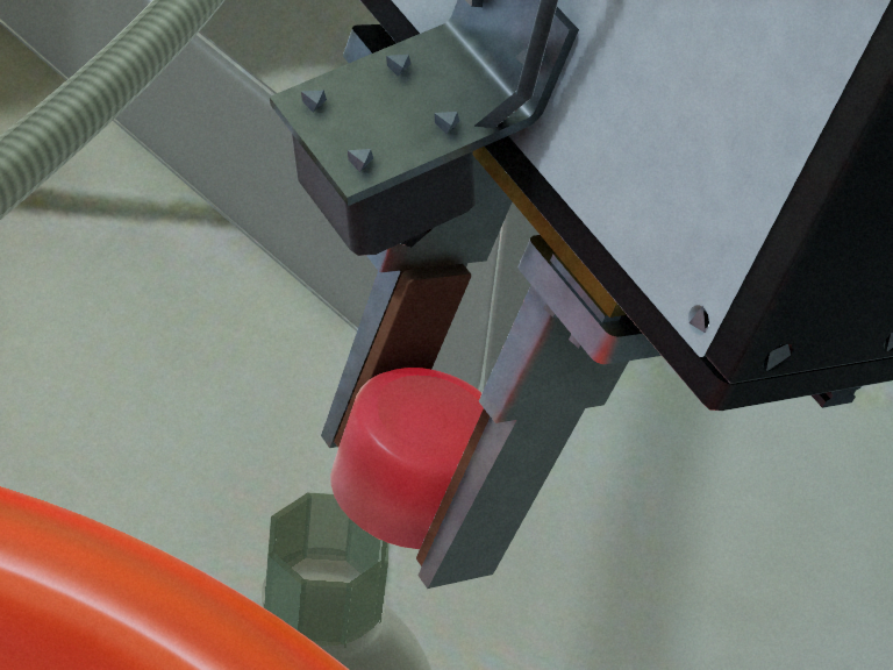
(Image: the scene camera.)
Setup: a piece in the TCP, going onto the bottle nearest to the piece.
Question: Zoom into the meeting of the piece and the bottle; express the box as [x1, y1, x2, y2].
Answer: [120, 190, 600, 670]
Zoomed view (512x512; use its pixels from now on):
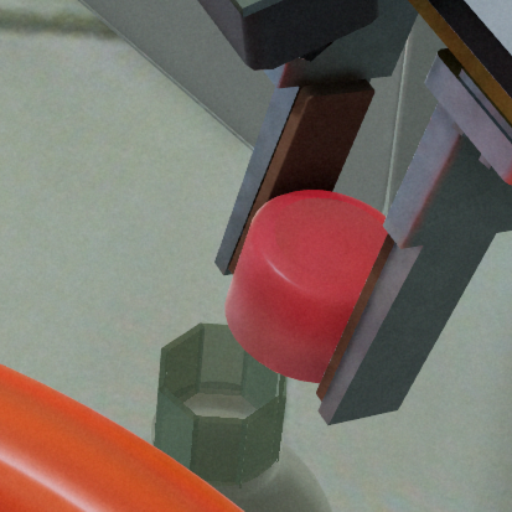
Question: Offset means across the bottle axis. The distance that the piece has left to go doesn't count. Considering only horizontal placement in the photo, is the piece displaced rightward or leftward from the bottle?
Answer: It's displaced rightward.
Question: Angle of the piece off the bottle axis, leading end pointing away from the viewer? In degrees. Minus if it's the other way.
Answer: -6.0
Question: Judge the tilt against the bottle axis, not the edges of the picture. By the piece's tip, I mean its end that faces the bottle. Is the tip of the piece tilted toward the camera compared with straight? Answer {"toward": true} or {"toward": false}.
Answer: {"toward": true}
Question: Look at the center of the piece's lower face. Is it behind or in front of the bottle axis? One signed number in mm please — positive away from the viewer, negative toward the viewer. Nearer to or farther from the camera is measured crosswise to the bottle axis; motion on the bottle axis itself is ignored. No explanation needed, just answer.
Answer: 5
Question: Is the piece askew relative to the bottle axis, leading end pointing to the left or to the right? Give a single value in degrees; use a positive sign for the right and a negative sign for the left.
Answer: -9.7
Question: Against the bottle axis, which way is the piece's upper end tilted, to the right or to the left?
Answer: Right
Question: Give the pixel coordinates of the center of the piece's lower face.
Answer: (303, 329)
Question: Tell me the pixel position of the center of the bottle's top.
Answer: (223, 373)
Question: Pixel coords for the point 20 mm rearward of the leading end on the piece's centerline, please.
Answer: (331, 253)
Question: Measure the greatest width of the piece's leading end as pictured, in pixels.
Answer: 161 px
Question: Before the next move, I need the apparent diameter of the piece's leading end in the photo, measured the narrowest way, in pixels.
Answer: 108 px
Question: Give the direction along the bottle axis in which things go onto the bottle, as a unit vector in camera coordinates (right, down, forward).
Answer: [-0.10, 0.71, 0.70]
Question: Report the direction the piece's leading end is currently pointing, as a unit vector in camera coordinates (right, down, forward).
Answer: [-0.27, 0.75, 0.61]
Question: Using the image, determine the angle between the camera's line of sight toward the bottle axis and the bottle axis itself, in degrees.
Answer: 39.7°
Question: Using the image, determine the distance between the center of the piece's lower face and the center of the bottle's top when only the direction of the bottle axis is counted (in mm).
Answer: 9 mm
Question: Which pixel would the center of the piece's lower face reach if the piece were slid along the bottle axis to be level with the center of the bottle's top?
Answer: (299, 361)
